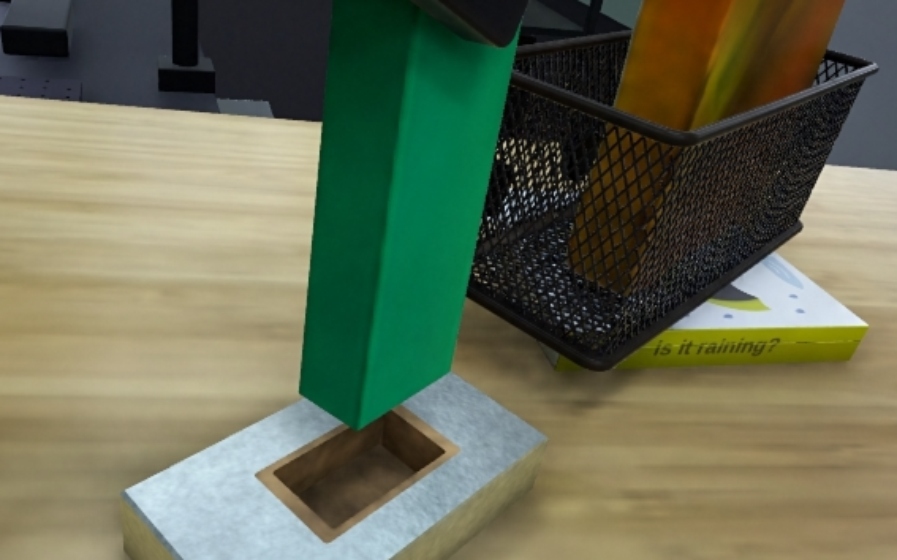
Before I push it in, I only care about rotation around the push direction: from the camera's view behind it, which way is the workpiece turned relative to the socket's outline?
Counterclockwise

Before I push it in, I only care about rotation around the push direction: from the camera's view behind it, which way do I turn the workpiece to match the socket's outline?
Clockwise

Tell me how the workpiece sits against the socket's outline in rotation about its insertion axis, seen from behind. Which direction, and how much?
Counterclockwise, 4 degrees

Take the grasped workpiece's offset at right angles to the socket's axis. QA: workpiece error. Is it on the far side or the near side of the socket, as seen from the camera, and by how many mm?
Far side, 8.4 mm

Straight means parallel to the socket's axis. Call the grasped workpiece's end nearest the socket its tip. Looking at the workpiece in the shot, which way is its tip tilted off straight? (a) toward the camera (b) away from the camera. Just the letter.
a
